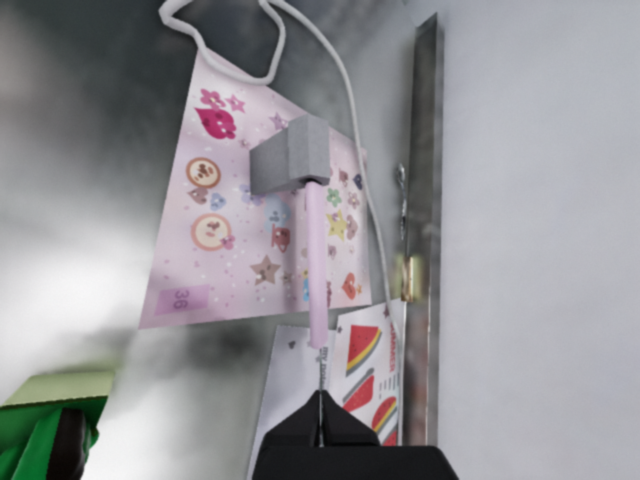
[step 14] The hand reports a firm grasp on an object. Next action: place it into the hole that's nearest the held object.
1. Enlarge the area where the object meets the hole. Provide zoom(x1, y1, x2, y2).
zoom(250, 160, 370, 280)
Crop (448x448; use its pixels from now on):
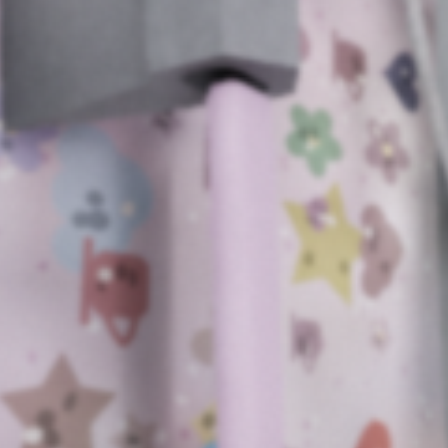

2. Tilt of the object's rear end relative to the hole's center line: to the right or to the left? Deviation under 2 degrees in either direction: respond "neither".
neither
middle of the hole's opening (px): x=226, y=84
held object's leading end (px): x=240, y=87
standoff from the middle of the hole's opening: 1.7 mm
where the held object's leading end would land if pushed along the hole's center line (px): x=240, y=78
